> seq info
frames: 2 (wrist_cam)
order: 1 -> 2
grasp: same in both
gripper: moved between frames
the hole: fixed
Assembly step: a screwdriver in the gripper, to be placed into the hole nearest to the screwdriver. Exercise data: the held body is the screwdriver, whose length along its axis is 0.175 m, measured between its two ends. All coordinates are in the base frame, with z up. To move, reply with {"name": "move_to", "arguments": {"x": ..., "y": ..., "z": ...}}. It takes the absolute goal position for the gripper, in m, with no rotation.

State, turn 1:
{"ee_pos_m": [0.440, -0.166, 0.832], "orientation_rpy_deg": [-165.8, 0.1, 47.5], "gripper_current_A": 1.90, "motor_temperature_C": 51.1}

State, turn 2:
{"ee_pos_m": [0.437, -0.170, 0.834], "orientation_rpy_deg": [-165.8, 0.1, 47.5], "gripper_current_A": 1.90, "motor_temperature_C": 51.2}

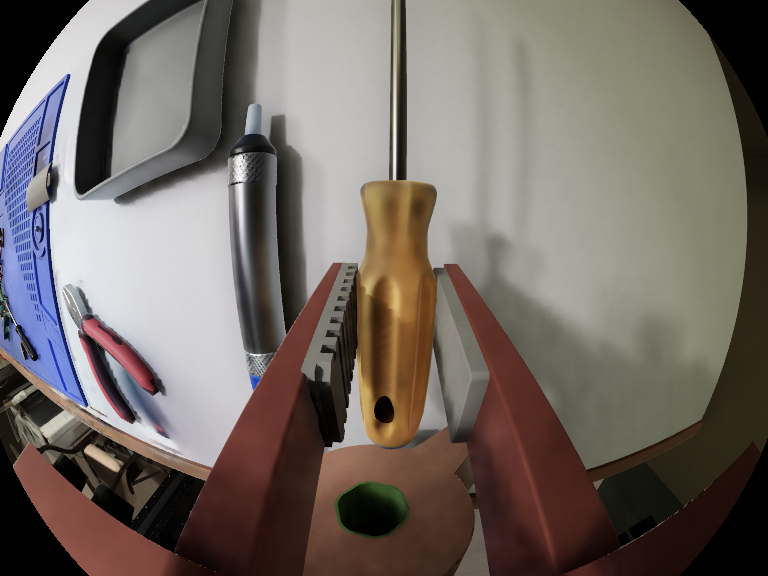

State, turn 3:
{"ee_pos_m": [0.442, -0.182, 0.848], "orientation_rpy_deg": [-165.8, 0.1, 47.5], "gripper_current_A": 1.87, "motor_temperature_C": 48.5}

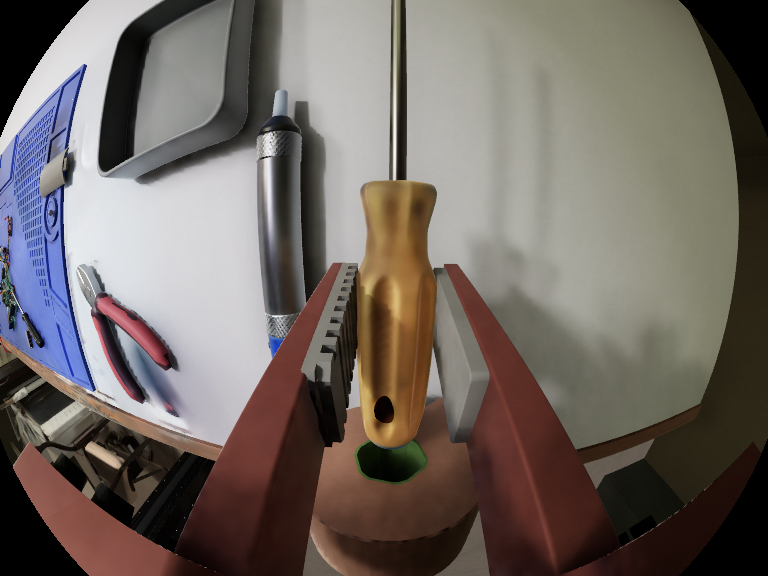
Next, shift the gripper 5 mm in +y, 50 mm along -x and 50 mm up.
{"name": "move_to", "arguments": {"x": 0.392, "y": -0.177, "z": 0.898}}
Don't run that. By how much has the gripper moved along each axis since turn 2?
[0.005, -0.012, 0.014]
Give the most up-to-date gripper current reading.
1.87 A
